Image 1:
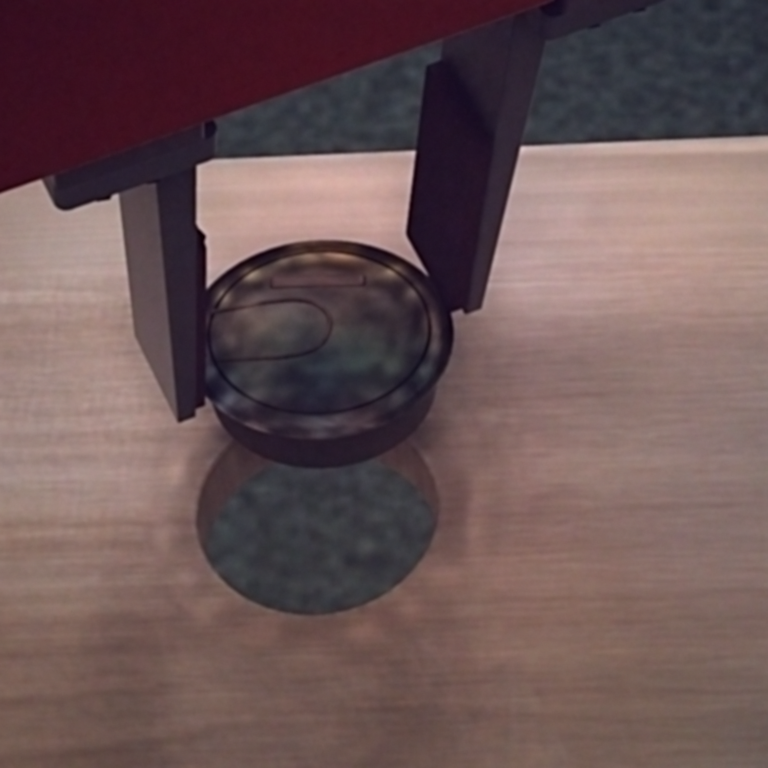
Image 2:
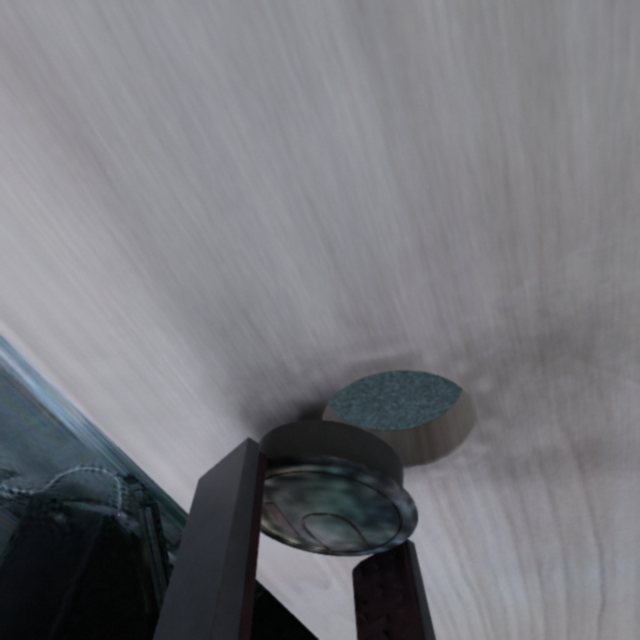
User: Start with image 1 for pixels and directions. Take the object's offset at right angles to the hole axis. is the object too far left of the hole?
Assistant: no
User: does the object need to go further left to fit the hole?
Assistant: yes
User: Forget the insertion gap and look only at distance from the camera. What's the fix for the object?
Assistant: Move it toward the camera.
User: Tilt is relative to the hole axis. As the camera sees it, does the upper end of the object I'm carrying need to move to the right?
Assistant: No
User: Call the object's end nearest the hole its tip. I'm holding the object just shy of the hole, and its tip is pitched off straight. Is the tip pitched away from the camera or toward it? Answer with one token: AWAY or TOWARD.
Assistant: TOWARD
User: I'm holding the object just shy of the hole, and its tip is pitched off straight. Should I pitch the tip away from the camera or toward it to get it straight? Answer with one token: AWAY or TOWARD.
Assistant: AWAY
